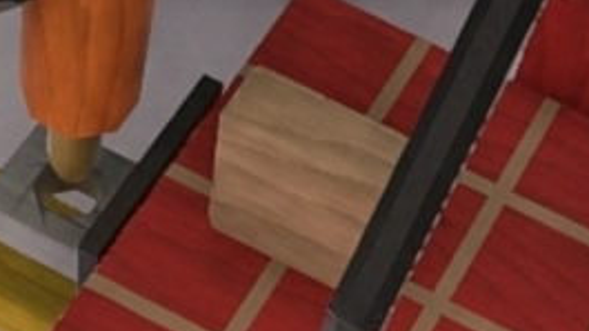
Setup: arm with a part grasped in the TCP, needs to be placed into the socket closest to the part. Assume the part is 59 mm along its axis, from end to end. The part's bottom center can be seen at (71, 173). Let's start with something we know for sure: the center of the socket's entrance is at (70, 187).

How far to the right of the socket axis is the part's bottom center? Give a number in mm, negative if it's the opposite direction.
0
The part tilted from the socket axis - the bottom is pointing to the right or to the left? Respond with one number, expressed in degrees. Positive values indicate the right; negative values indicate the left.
-4
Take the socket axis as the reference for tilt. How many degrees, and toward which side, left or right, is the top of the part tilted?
4 degrees, right
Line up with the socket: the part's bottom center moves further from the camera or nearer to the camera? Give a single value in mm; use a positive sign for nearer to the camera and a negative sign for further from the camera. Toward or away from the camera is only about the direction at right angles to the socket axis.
0
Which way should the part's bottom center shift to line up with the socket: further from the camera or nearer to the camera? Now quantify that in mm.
0 mm
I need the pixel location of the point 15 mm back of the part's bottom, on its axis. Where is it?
(78, 96)
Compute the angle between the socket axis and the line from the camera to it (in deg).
36
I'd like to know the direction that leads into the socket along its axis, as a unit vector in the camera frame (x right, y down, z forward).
[-0.10, 0.47, 0.88]
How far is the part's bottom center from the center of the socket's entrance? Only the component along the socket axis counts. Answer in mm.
3 mm
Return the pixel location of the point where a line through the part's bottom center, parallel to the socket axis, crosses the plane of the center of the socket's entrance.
(71, 188)
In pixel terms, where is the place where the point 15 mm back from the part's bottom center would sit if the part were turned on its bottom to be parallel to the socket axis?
(69, 96)
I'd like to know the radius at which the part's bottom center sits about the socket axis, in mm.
0
